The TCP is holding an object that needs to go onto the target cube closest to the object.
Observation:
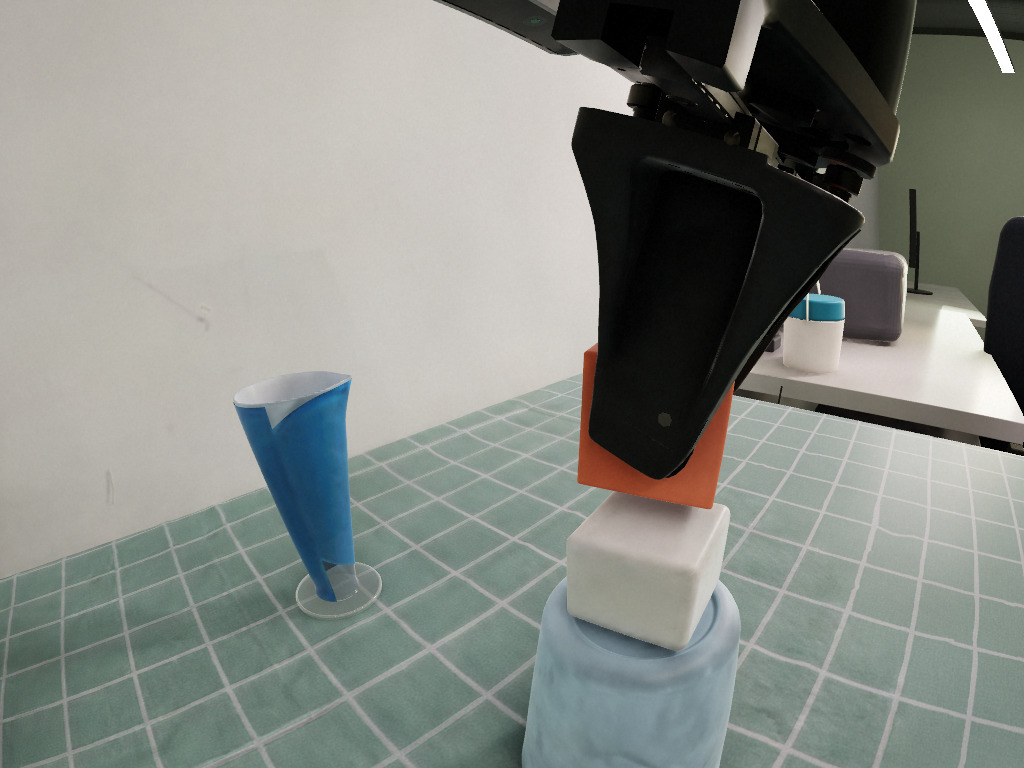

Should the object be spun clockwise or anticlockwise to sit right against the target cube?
clockwise

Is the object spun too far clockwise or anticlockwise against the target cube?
anticlockwise

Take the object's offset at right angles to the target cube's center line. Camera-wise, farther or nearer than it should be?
Farther

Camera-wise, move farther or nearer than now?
Nearer

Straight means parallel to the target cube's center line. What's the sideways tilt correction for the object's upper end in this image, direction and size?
Left, 3.9°
